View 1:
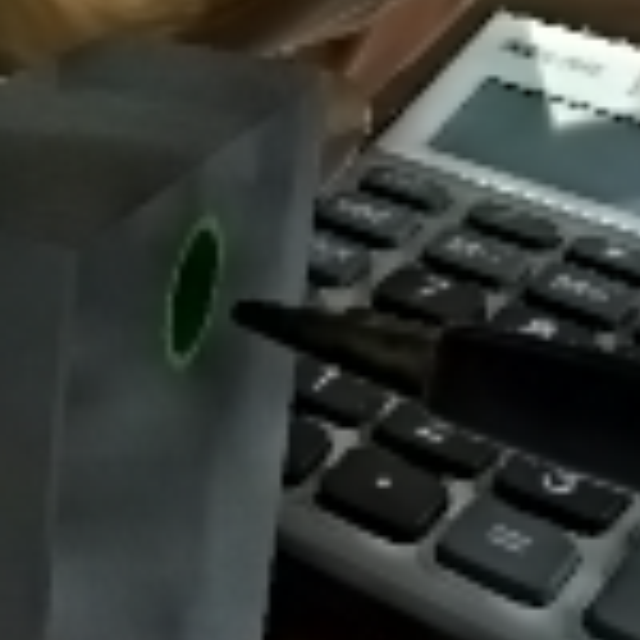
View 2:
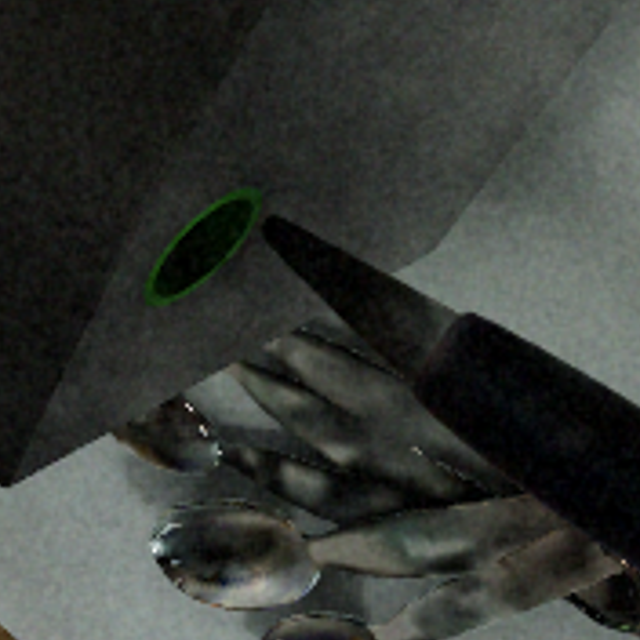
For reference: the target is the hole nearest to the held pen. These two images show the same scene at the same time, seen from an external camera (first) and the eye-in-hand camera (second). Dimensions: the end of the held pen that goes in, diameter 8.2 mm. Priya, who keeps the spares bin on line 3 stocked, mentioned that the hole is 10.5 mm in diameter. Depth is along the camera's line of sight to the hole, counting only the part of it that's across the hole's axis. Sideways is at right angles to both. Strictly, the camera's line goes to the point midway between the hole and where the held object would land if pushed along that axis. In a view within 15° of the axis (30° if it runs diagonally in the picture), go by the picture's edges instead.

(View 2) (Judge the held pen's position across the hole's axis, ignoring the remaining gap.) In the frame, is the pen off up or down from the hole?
up
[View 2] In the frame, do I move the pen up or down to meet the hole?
down
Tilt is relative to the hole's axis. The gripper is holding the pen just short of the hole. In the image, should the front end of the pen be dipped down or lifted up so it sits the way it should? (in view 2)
up
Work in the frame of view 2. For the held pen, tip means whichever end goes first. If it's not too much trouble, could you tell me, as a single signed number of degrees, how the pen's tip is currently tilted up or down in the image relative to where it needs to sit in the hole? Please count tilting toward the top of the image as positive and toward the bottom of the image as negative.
-7.2°
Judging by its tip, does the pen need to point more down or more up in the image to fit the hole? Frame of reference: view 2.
up
